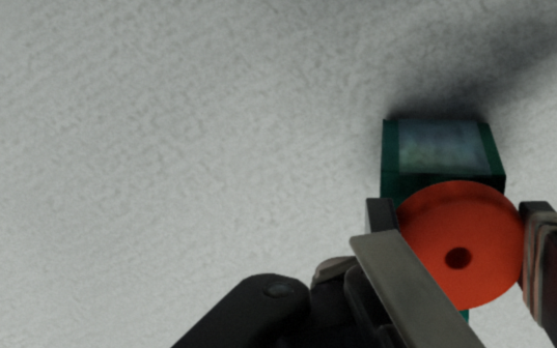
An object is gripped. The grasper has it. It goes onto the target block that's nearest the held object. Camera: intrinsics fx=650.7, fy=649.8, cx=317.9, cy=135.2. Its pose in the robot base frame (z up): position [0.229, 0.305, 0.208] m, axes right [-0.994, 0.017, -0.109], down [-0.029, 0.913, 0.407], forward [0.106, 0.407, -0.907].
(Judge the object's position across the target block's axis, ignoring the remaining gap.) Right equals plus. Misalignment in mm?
2.1 mm
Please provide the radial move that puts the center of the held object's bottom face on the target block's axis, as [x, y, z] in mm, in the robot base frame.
[1.7, 2.5, 0.0]
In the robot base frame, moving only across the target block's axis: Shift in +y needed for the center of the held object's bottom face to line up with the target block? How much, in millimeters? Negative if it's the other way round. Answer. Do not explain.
2.5
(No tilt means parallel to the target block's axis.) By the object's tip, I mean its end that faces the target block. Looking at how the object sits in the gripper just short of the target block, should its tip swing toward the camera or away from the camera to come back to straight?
Its tip should swing 4.3° away from the camera.
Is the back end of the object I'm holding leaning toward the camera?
No.
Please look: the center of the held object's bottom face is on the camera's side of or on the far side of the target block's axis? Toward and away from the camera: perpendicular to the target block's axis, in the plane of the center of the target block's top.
camera's side
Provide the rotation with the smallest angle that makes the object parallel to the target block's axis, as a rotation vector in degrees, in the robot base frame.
[3, 7, 0]
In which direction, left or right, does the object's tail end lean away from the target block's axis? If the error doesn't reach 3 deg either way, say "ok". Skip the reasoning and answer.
right
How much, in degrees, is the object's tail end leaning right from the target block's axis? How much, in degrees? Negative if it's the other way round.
6.2
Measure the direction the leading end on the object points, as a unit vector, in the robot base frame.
[0.12, -0.05, -0.99]
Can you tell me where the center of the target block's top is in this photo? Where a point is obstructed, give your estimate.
[440, 213]
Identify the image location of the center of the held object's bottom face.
[451, 236]
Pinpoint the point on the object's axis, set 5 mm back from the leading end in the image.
[455, 248]
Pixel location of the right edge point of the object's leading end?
[520, 225]
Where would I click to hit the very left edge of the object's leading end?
[383, 248]
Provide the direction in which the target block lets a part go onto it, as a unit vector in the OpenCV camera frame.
[0.11, -0.41, 0.91]
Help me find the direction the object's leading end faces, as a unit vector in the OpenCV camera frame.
[-0.01, -0.46, 0.89]
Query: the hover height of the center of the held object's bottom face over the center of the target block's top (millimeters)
16.1
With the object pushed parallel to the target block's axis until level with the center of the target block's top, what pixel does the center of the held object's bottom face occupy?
[447, 206]
